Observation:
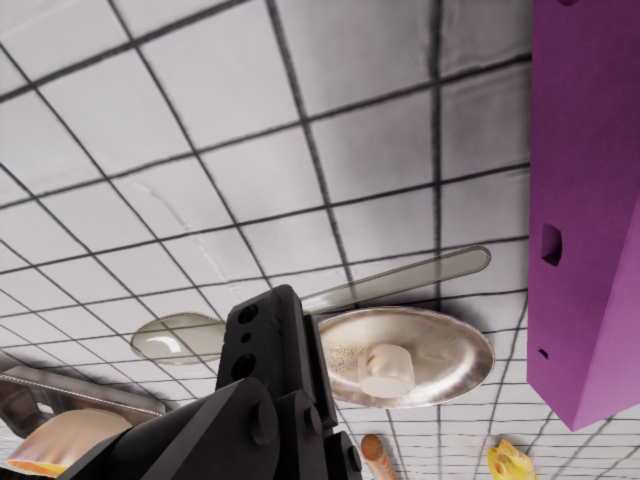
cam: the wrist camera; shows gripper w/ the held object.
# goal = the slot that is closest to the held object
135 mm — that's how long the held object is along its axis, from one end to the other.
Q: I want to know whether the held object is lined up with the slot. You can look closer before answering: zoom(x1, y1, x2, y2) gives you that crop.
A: zoom(360, 130, 610, 380)
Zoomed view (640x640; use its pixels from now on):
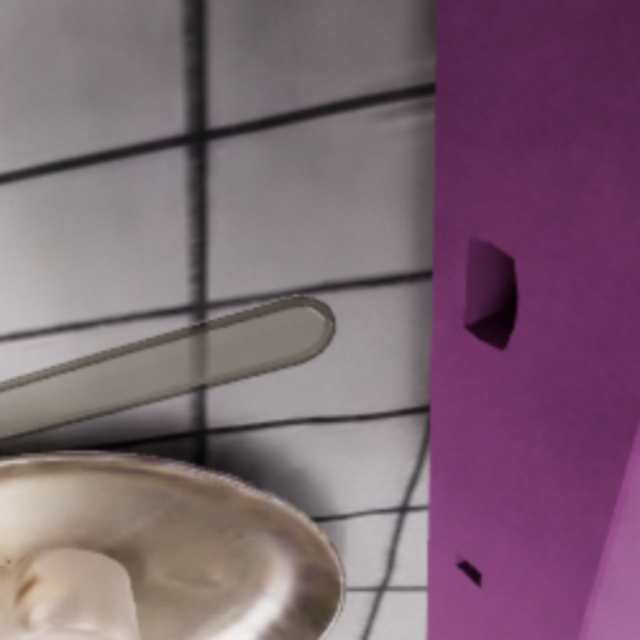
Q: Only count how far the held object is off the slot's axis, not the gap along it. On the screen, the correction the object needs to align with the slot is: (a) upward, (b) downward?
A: (b) downward
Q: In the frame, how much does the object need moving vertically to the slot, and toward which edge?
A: 4.7 mm, toward the bottom edge
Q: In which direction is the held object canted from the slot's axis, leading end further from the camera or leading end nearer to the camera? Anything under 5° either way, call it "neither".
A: Nearer
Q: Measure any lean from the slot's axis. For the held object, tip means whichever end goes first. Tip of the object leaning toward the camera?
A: Yes
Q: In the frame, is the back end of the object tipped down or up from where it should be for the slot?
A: up
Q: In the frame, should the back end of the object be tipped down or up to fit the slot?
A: down
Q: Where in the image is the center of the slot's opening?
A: (490, 297)
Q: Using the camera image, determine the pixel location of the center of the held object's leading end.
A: (336, 320)
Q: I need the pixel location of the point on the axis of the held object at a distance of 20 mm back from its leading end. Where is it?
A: (154, 370)
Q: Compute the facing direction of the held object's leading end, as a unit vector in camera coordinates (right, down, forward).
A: [0.91, -0.31, -0.27]
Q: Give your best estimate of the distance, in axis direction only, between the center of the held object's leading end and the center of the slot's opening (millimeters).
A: 15.1
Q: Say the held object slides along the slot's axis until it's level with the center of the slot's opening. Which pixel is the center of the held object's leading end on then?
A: (465, 258)
